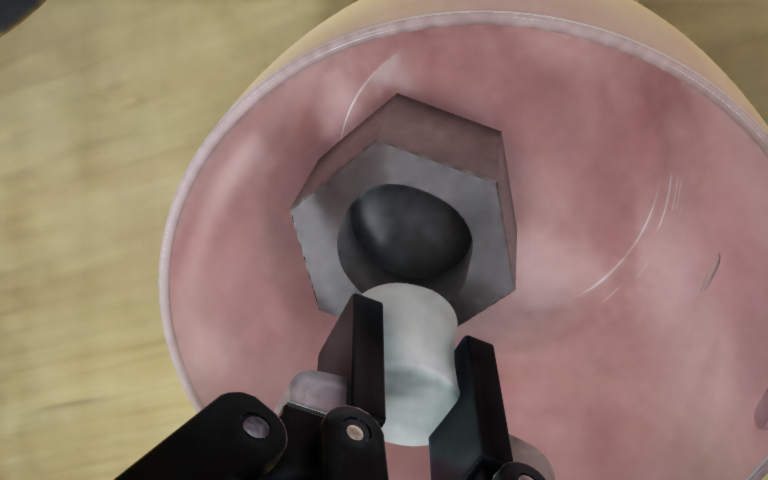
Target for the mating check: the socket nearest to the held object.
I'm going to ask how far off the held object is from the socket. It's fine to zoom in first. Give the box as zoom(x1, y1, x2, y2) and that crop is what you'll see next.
zoom(170, 50, 600, 480)
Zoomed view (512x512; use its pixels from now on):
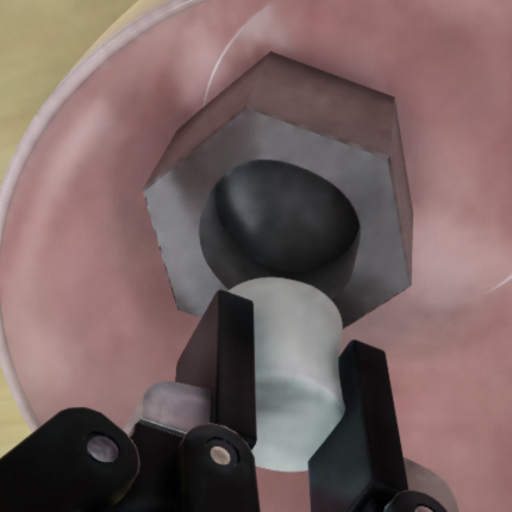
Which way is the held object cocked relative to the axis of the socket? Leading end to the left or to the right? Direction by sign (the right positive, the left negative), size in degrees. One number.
-9
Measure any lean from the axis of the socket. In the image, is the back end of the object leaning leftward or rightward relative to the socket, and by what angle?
Rightward, 9°
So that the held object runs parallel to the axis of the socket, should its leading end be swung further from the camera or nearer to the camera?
Further
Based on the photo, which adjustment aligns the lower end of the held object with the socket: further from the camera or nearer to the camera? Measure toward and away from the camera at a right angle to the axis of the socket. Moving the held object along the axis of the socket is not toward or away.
Nearer
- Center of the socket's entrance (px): x=276, y=239
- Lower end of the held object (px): x=273, y=323
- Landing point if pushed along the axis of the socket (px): x=277, y=306
